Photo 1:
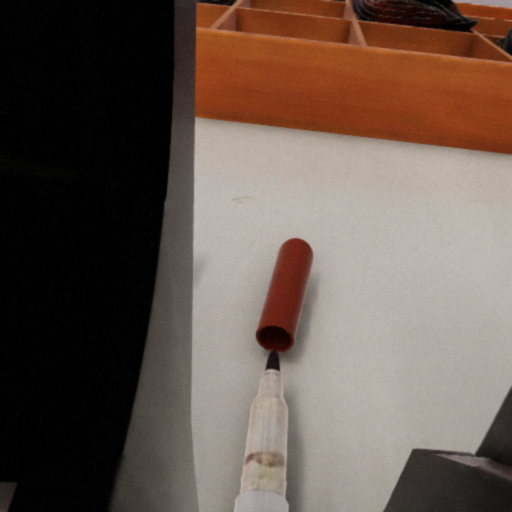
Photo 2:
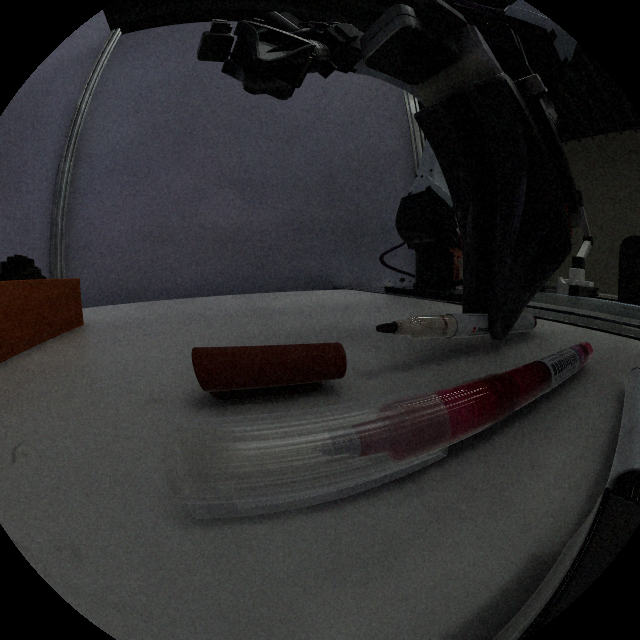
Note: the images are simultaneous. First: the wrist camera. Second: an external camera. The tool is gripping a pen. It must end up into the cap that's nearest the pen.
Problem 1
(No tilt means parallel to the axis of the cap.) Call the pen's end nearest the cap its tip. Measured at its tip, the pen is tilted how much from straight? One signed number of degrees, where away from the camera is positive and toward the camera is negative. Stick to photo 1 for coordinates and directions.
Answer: -2°
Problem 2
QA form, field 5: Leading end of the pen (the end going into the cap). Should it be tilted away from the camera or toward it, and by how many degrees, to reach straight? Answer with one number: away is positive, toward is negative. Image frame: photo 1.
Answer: 2°
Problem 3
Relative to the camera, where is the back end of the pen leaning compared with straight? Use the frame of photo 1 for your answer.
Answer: Away from the camera
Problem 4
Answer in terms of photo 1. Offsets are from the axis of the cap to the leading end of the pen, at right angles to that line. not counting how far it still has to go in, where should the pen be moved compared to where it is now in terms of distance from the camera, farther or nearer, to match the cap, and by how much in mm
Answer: farther, 9 mm
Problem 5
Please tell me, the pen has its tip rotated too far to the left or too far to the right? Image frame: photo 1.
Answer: Too far to the left.
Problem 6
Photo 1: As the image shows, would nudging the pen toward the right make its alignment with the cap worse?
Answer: Yes
